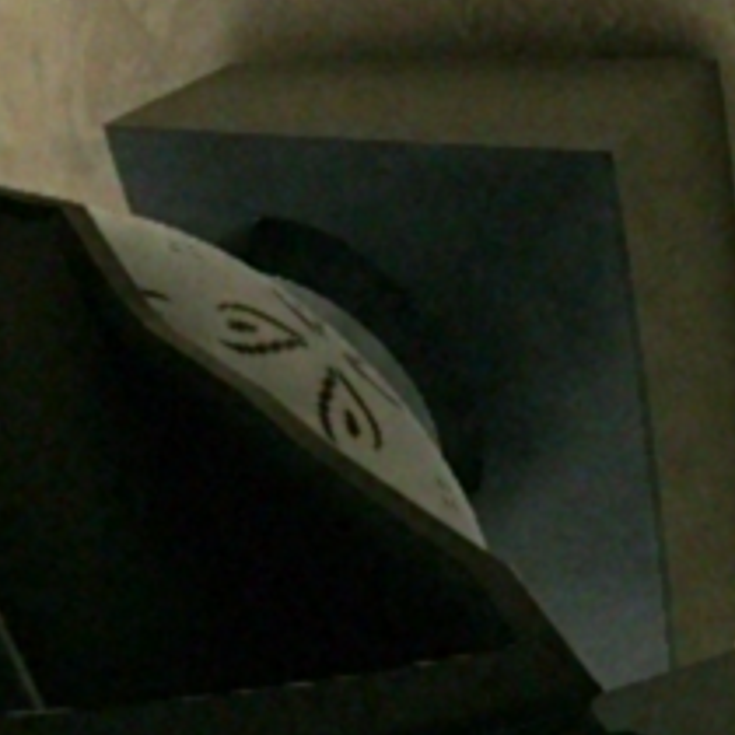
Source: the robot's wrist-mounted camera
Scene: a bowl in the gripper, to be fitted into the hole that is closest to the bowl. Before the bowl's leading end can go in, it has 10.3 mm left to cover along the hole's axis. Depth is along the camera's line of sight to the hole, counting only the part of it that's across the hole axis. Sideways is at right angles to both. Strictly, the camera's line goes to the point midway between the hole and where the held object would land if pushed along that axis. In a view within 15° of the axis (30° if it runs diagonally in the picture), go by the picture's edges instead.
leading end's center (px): [307, 406]
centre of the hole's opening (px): [330, 384]
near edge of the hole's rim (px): [422, 310]
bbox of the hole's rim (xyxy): [202, 219, 482, 532]
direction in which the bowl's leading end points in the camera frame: [0.59, -0.39, 0.71]
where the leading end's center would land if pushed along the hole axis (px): [350, 372]

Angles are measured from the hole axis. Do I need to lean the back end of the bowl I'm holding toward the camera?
No.

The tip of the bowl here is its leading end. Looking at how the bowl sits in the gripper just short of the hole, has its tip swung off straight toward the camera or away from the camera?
Its tip has swung 3° away from the camera.

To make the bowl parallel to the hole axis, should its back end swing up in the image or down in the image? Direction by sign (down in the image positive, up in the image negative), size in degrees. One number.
-5

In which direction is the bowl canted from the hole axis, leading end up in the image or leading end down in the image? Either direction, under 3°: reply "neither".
up

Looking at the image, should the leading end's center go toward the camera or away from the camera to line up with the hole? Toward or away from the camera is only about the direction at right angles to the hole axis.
away

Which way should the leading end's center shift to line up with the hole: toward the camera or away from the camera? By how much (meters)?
away, 0.0069 m
